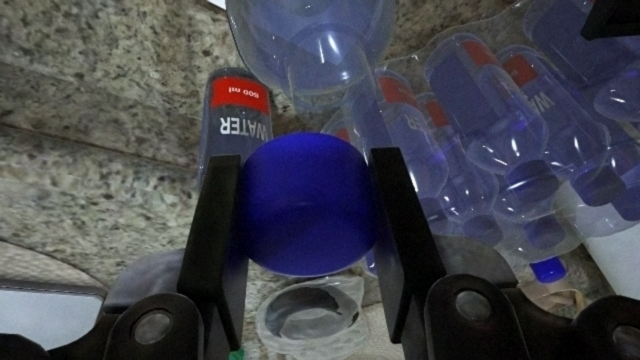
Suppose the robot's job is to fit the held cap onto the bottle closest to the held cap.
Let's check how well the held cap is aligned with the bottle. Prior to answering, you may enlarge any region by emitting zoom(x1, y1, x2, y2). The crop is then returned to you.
zoom(140, 0, 460, 320)
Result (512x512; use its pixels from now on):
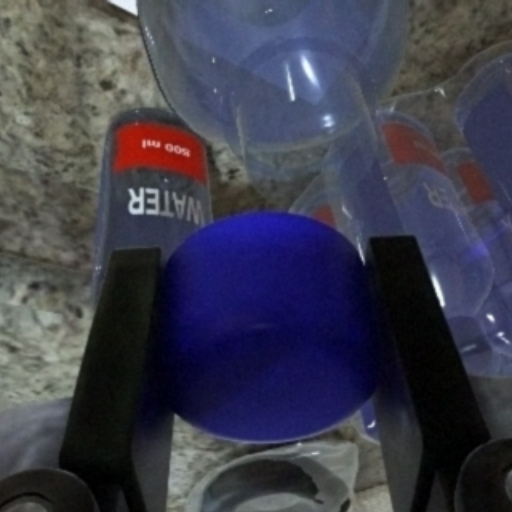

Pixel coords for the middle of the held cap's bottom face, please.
(265, 286)

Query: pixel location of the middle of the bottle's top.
(310, 156)

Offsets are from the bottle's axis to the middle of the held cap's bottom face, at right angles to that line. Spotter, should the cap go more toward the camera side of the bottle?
No

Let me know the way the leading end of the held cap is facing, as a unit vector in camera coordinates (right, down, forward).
[-0.07, -0.74, 0.67]

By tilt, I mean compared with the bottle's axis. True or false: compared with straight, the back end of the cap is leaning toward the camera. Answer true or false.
true

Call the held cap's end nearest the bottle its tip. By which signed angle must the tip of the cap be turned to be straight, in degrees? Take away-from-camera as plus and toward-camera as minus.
-3°

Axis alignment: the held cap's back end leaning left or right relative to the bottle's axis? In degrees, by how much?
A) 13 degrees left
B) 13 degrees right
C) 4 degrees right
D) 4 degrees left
D

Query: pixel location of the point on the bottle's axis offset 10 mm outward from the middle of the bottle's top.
(319, 192)

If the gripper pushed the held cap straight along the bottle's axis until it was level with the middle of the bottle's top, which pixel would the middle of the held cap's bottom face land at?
(245, 161)

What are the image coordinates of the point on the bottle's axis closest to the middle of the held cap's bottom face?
(342, 279)

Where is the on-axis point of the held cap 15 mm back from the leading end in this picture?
(269, 368)

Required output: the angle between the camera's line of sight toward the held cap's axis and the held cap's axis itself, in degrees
48

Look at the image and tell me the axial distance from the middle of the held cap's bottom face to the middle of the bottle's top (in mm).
30.5

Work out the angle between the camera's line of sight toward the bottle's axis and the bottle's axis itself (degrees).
39

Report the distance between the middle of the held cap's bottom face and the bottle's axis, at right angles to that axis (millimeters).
12.1

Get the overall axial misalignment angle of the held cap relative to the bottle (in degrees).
5
